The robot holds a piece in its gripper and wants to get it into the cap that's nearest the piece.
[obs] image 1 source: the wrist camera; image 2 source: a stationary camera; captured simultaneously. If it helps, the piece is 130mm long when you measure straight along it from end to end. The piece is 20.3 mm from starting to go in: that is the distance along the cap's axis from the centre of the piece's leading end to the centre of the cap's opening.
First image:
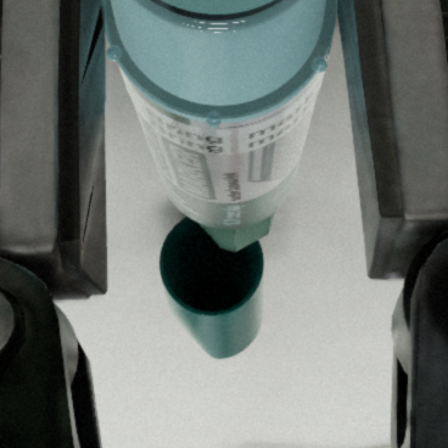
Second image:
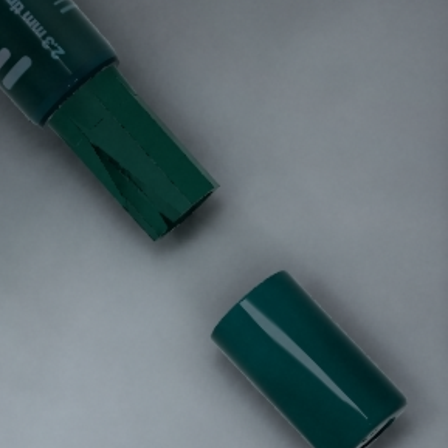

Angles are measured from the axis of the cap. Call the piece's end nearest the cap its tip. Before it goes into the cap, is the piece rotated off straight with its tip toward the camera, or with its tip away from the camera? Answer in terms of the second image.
It's rotated with its tip away from the camera.

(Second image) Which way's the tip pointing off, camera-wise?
Away from the camera.

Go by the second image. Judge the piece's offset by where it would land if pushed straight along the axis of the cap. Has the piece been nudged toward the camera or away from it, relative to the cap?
Away from it

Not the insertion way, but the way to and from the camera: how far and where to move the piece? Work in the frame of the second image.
3.6 mm closer to the camera

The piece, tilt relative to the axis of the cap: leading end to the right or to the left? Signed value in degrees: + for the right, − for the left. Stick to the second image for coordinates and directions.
-1

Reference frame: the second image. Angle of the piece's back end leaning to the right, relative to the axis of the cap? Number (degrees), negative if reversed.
1

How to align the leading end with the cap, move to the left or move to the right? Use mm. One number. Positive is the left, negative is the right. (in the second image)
3.0

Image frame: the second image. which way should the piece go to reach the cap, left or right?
left
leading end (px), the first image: (229, 202)
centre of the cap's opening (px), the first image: (212, 261)
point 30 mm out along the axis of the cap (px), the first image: (206, 200)
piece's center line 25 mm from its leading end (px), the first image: (228, 168)
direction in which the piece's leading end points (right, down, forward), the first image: [0.04, 0.39, 0.92]
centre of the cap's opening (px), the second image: (249, 304)
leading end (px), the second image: (187, 213)
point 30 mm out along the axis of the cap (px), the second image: (135, 183)
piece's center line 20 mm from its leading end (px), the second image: (112, 130)
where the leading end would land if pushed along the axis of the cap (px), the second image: (264, 295)
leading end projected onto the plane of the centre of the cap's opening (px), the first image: (231, 243)

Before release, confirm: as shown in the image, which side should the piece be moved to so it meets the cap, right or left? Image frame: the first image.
Left
